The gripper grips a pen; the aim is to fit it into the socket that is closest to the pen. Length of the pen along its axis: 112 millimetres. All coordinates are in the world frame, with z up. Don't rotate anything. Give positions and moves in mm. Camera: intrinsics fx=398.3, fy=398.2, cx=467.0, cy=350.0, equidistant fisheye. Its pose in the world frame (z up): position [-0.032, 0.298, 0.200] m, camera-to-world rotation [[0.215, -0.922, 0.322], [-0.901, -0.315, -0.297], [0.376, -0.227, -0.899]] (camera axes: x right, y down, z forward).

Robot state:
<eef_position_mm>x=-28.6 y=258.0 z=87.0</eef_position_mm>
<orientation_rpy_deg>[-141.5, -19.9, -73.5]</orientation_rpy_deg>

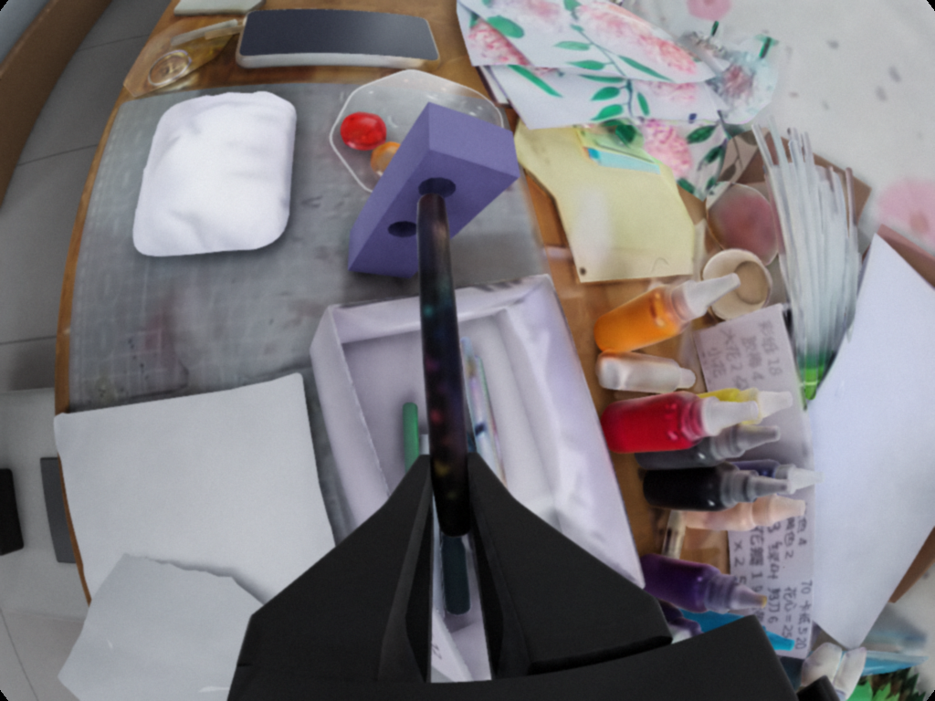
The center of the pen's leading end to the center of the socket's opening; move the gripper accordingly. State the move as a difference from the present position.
x=7.6 y=-1.3 z=-3.4
